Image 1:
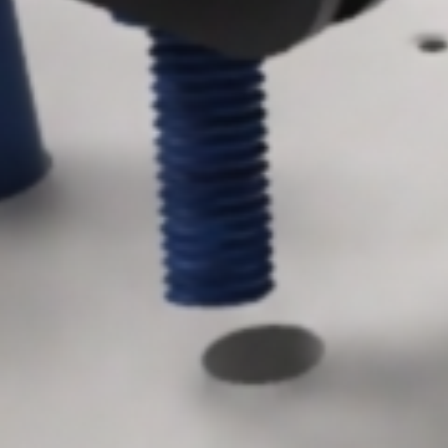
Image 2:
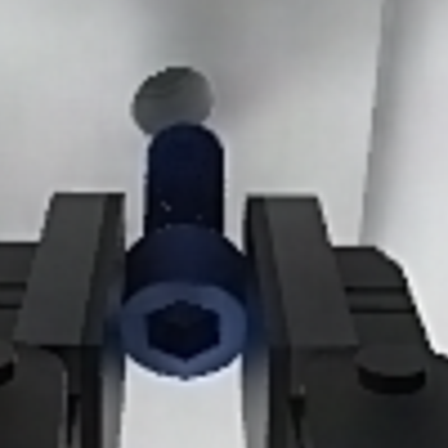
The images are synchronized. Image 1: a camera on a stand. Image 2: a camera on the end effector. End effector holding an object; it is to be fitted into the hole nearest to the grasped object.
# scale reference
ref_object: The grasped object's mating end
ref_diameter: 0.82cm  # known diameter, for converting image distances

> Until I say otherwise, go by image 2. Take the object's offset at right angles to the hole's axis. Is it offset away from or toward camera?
Away
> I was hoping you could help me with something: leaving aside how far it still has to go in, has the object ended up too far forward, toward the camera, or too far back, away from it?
back
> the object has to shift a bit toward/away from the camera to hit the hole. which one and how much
toward, 2.6 mm
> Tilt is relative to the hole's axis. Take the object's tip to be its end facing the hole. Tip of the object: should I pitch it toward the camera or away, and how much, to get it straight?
Toward, 5°
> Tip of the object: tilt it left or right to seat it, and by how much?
Left by 12°
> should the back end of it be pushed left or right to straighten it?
right
